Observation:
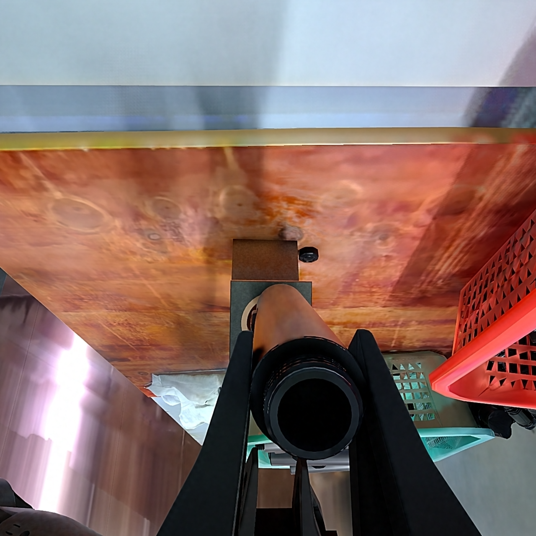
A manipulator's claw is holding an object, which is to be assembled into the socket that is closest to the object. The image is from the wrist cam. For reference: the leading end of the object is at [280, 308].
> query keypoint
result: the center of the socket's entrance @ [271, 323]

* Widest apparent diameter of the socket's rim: 50 px
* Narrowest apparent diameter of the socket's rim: 49 px
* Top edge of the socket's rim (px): [271, 298]
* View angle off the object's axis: 8.1°
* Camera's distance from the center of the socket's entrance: 24.7 cm
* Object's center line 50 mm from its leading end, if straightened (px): [292, 316]
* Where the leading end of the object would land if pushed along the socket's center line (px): [279, 306]
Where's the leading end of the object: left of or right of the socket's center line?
Right
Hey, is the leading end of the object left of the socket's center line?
No
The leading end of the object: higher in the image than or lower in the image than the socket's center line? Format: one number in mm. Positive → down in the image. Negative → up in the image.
-9
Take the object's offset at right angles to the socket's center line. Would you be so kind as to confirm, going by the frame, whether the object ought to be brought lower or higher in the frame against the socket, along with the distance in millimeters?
Lower, 9 mm
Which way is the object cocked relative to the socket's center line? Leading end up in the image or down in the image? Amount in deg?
Up, 3.8°
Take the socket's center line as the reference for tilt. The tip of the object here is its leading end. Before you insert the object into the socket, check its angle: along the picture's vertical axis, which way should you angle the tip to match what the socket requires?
Down
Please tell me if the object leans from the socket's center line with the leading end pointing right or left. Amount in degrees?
Right, 3.3°
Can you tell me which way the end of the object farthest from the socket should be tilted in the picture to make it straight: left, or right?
Right
